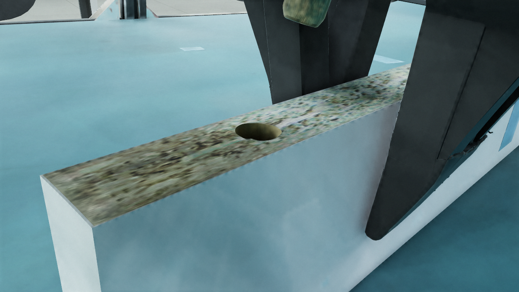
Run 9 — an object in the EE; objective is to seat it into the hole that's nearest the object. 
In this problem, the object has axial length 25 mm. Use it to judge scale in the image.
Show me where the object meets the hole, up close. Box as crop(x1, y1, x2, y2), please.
crop(170, 0, 390, 220)
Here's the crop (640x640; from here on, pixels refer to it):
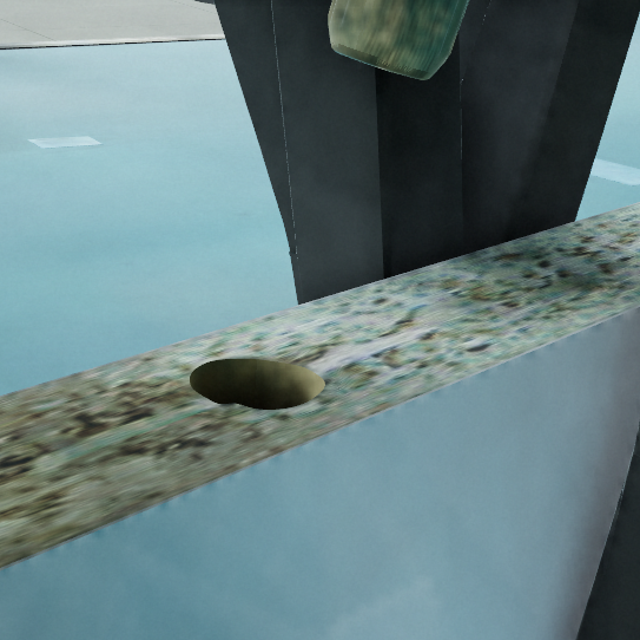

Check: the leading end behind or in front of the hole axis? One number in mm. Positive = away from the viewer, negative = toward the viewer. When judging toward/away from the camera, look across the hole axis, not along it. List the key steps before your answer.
Leading end at (379, 67), hole at (257, 382)
Gap along the axis ≈ 18.4 mm
Pushed straight in, it lands at (350, 351)
Its miss has a component of 38.7 px away from the viewer
Scale that way ≈ 6.17 px/mm
Offset = 38.7 / 6.17 = 6.3 mm
Final answer: 6.3

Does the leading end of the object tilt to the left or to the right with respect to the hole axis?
Left

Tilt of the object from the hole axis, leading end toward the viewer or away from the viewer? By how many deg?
7 degrees toward
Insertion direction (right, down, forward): [-0.06, 0.90, 0.44]
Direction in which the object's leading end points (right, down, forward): [-0.29, 0.90, 0.33]
